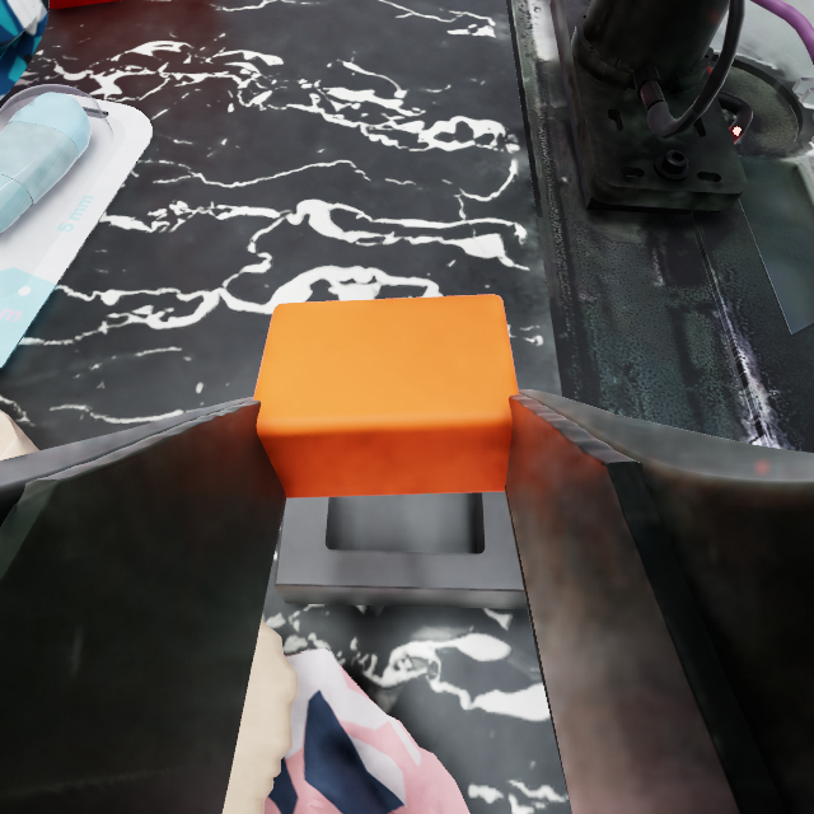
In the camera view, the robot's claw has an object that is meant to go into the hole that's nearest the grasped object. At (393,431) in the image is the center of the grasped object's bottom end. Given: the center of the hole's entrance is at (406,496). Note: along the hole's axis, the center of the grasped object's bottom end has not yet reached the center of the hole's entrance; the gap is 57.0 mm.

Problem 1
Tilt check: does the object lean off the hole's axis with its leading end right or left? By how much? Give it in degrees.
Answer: 7.5 degrees right

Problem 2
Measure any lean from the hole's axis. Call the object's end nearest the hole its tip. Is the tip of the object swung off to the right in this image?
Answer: Yes.

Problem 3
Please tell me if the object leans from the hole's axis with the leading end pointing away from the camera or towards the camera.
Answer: towards

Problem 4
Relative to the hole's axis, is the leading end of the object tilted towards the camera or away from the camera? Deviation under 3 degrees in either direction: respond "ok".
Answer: towards

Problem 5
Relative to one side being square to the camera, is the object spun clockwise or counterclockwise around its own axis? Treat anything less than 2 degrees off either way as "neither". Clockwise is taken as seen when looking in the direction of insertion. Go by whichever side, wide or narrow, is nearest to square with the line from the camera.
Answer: clockwise

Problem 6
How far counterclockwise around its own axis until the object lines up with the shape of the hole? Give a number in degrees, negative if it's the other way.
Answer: -0.8

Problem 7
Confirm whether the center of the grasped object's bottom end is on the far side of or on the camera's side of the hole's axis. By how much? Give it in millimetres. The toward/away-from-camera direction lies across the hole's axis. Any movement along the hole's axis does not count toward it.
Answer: 8 mm to the camera's side

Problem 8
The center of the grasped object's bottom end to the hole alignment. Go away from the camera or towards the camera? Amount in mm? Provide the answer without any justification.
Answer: 8 mm away
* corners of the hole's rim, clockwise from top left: (333,442), (479,448), (485,554), (324,549)
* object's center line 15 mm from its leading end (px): (388,380)
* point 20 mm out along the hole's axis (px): (410,469)
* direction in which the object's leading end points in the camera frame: [0.05, 0.65, 0.76]
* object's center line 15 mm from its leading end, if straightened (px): (397,393)
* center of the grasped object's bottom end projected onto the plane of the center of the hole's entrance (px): (386,519)
